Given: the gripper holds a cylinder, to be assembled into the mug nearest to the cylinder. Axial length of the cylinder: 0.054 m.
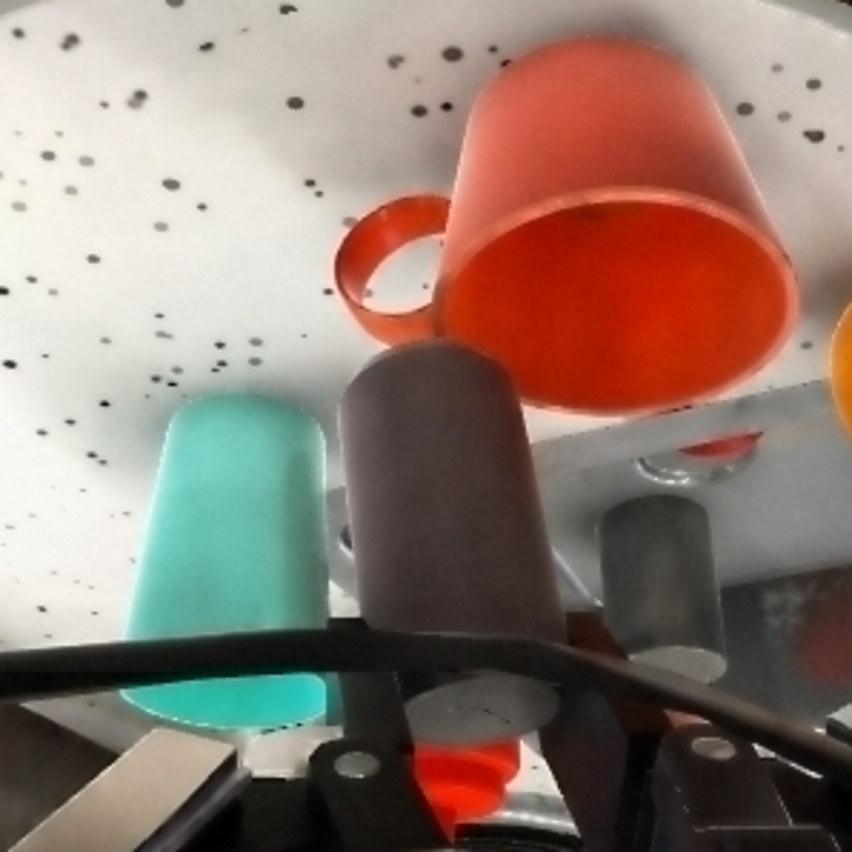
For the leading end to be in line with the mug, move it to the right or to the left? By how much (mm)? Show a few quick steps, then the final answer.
Leading end at [424, 388], mug at [617, 317]
Gap along the axis ≈ 11.9 mm
Pushed straight in, it lands at [424, 325]
Its miss has a component of 193.3 px to the left
Scale that way ≈ 6.39 px/mm
Offset = 193.3 / 6.39 = 30.3 mm
So: right, 30.3 mm
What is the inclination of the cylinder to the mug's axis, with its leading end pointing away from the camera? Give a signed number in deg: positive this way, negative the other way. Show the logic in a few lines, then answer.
If it were straight, the cylinder would be seen about 55° from end-on
It's seen about 51° from end-on
Its tail end leans 55 - 51 = 4° nearer to the camera, so its leading end points further from the camera
So: 4
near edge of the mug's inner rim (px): [621, 198]
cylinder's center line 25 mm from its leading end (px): [447, 525]
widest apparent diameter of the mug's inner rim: 340 px
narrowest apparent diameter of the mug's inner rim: 210 px
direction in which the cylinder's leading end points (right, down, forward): [-0.03, -0.87, 0.50]
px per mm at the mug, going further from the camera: 3.9
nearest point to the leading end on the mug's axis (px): [623, 379]
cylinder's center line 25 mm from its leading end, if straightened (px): [423, 533]
